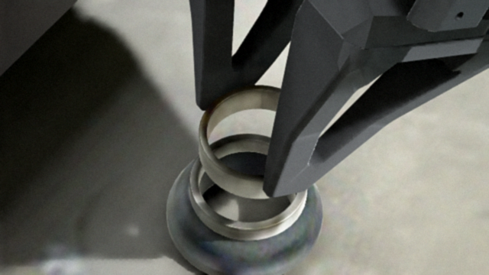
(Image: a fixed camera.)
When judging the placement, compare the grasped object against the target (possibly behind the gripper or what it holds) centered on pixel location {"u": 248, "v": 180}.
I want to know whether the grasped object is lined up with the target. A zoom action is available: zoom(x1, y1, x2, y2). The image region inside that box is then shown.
zoom(150, 65, 360, 275)
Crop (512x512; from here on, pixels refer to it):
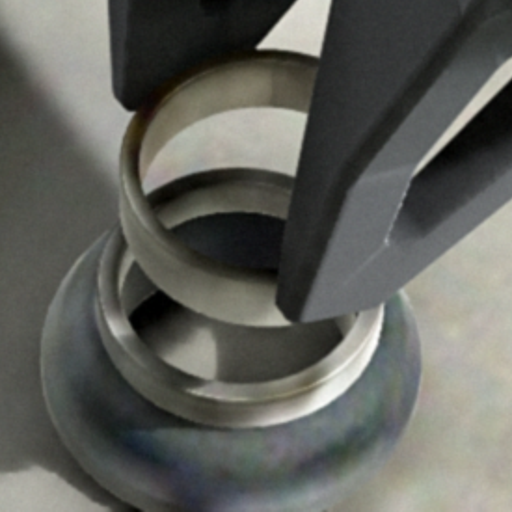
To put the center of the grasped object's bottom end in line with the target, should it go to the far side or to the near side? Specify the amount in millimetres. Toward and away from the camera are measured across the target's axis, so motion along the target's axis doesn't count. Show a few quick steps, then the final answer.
Lower end at (264,207), target at (240,280)
Gap along the axis ≈ 13.2 mm
Pushed straight on, it lands at (261,271)
Its miss has a component of 9.5 px to the far side
Scale that way ≈ 6.7 px/mm
Offset = 9.5 / 6.7 = 1.4 mm
Answer: near side, 1.4 mm
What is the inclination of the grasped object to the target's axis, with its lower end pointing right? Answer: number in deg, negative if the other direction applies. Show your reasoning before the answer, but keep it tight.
Lower end at (264,207)
10 mm back along its center line: (266,157)
If it were straight, that would be at (267,156)
The difference has a component of 0.5 px left
At about 8.62 px/mm, that's 0.5 / 8.62 = 0.1 mm
Its upper end leans asin(0.1 / 10) = 1° that way, so its lower end points right
Answer: 1
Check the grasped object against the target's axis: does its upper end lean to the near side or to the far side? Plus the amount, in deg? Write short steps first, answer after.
If it were straight, the grasped object would be seen about 37° from end-on
It's seen about 36° from end-on
Its upper end leans 37 - 36 = 1° to the near side, so its lower end points to the far side
Answer: near side, 1°
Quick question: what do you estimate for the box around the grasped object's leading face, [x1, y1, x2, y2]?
[120, 93, 407, 327]
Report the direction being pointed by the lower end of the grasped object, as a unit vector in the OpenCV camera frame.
[-0.02, 0.59, 0.80]
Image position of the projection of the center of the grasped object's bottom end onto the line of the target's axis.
(243,216)
